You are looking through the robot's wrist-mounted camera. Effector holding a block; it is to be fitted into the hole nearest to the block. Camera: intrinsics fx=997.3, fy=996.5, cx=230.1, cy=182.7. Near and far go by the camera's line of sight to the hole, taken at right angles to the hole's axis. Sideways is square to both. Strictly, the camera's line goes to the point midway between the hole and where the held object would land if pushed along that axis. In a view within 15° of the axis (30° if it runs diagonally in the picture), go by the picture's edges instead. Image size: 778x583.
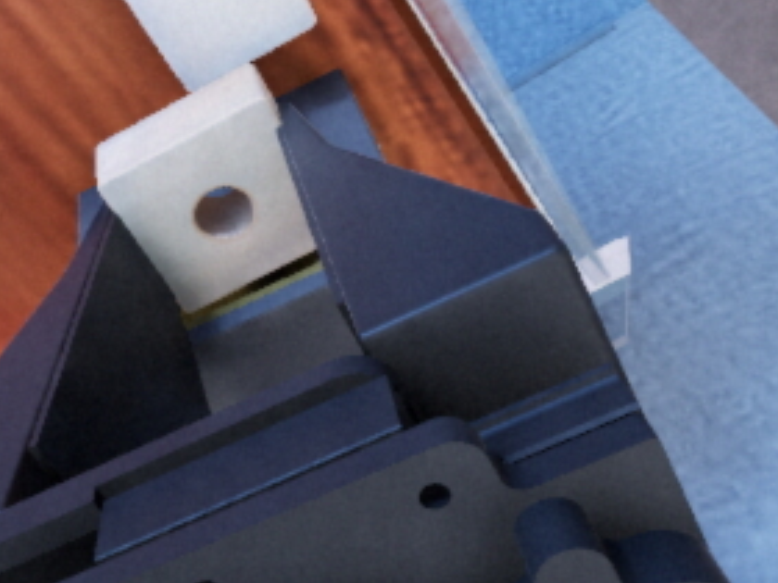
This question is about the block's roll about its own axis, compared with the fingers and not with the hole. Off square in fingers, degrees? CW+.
-3°

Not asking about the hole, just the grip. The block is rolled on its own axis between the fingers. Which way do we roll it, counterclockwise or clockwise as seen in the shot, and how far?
Clockwise, 3°

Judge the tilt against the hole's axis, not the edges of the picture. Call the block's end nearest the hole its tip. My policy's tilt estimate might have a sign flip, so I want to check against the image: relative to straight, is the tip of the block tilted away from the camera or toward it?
The tip is tilted toward the camera.

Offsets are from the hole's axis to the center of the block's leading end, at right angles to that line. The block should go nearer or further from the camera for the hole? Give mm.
Further, 3 mm.

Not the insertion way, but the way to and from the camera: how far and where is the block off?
3 mm too close to the camera

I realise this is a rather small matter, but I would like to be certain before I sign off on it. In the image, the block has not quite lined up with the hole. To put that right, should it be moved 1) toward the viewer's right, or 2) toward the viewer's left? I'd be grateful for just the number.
2

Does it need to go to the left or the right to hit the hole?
left

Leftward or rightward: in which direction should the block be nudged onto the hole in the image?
Leftward

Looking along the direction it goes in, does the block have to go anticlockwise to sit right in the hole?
No

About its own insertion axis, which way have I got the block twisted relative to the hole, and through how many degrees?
Counterclockwise, through 3 degrees.

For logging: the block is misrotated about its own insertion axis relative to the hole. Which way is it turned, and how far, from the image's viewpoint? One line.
counterclockwise 3 degrees
